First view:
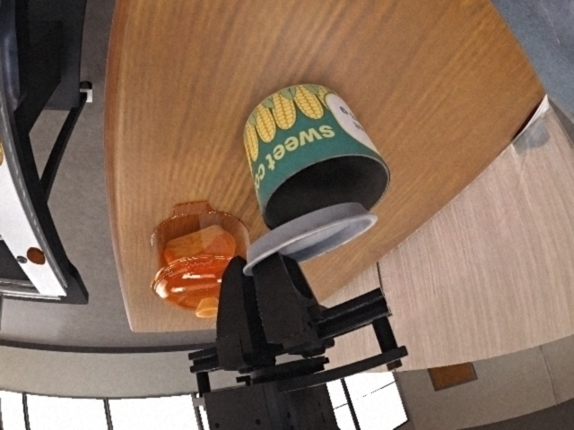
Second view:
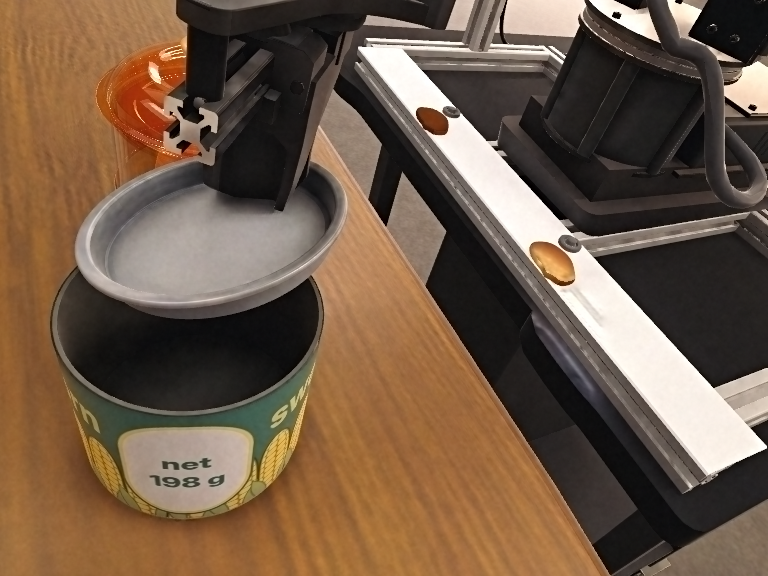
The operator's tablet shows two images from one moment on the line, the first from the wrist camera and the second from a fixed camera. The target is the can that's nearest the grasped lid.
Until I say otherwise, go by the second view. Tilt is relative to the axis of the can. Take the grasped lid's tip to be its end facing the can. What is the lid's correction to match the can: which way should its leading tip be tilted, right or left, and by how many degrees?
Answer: Left, 14.1 degrees
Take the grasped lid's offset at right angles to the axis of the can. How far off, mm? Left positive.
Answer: -6.4 mm
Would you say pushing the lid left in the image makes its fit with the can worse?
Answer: No
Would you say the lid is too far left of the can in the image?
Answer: No
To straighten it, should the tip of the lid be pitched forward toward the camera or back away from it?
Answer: The tip should be pitched back away from the camera.
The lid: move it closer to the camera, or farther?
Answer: Closer
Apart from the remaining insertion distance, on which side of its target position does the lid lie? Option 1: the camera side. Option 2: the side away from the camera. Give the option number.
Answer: 2
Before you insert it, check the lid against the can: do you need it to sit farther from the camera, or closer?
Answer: Closer
